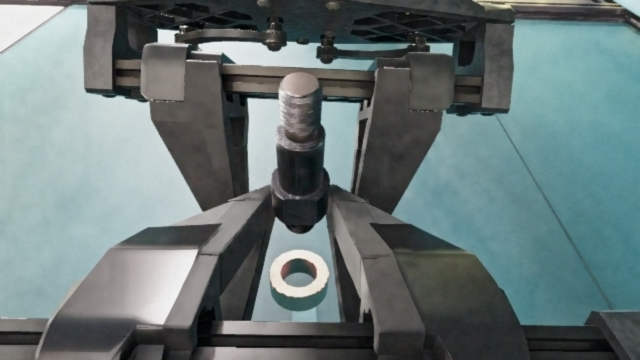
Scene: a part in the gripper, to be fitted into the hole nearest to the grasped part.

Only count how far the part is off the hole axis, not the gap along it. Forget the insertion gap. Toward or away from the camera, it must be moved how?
Toward the camera

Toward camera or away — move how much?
1.6 mm toward the camera.

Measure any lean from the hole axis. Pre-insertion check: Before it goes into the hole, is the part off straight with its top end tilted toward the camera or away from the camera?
Its top end is tilted 11° toward the camera.

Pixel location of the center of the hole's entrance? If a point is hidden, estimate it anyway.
(299, 272)

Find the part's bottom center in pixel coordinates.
(299, 222)

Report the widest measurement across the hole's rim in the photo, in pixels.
36

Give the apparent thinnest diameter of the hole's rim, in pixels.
29

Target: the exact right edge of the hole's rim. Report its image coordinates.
(317, 272)

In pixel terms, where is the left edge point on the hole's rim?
(280, 272)

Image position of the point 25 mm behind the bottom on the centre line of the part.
(299, 181)

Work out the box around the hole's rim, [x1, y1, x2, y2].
[280, 258, 317, 287]

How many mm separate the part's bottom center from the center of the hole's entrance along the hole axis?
28.0 mm

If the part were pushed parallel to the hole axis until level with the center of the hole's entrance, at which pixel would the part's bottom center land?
(299, 269)
